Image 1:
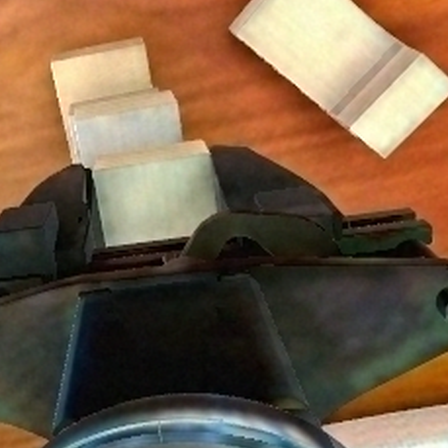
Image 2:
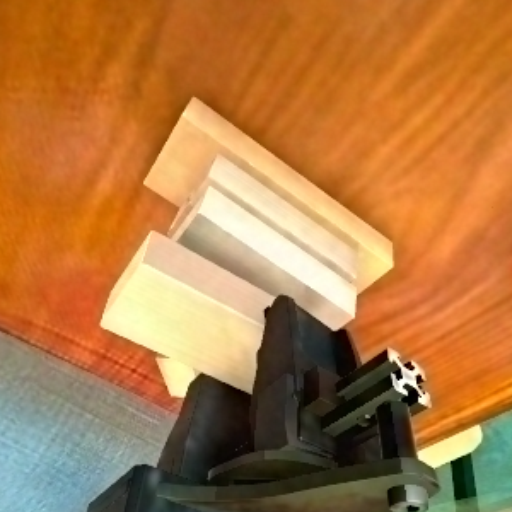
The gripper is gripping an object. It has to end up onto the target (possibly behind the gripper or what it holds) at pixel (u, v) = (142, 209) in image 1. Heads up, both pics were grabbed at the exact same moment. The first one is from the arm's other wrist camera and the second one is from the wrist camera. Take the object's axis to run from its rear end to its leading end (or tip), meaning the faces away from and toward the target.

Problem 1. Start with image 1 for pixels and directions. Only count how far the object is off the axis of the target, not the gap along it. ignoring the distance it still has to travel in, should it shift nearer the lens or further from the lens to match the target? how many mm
nearer the lens, 9.1 mm
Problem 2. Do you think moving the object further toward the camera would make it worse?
No
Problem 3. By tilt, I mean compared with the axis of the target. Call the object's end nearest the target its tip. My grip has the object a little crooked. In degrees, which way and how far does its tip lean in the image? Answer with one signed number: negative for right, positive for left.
-3°
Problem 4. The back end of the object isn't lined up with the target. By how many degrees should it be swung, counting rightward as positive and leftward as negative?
+3°
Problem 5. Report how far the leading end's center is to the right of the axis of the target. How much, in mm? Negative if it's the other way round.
4.2
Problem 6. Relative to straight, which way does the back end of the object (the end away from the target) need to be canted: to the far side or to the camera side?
Far side
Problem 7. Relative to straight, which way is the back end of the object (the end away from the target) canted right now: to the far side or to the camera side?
Camera side
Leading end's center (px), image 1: (165, 249)
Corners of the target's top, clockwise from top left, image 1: (72, 120), (179, 101), (203, 288), (110, 303)
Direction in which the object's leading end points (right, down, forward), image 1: [0.06, -0.29, 0.95]
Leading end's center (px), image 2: (218, 307)
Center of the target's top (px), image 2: (254, 293)
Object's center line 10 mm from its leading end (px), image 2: (215, 331)
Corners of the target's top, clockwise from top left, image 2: (198, 210), (357, 317), (299, 359), (153, 270)
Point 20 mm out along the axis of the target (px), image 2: (243, 338)
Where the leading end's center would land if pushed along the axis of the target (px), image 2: (224, 287)
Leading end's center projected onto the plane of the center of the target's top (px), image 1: (161, 233)
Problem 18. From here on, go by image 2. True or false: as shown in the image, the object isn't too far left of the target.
False
